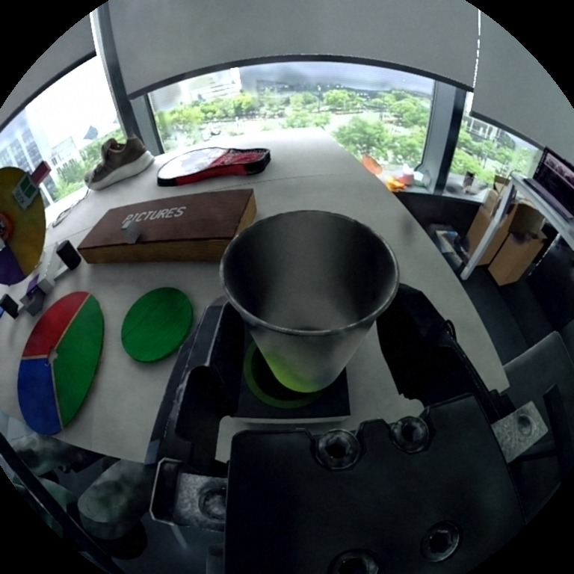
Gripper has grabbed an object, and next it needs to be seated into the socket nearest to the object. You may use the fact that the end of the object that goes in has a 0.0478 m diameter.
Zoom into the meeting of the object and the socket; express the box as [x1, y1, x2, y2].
[200, 210, 430, 440]
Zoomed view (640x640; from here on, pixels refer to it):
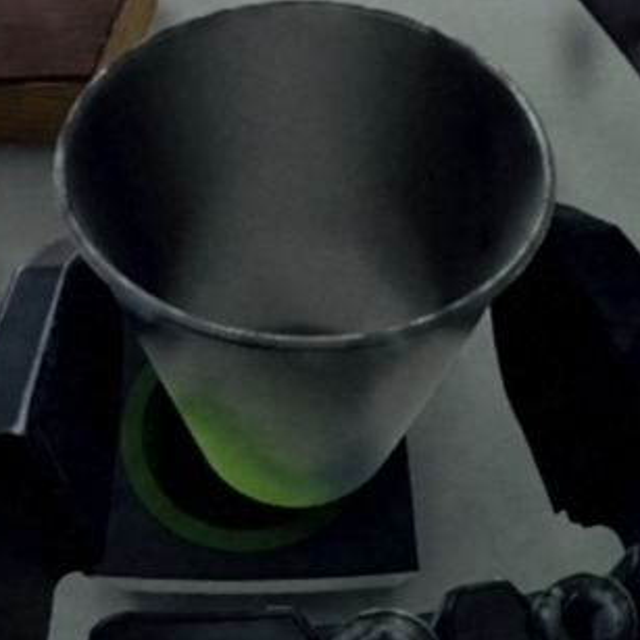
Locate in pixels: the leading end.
(296, 412)
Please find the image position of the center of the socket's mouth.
(246, 426)
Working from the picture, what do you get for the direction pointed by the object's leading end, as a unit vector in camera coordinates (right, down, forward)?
[0.05, 0.66, 0.75]
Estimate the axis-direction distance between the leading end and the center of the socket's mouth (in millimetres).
7.4
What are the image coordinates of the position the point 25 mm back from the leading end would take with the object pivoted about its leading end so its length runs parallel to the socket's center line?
(297, 365)
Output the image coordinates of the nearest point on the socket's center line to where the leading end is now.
(244, 415)
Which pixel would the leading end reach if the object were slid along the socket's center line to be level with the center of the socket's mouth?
(296, 423)
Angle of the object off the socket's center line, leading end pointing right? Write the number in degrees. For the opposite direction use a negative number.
-1
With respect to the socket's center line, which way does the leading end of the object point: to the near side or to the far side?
near side
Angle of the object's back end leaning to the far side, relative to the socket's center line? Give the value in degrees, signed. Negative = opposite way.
+3
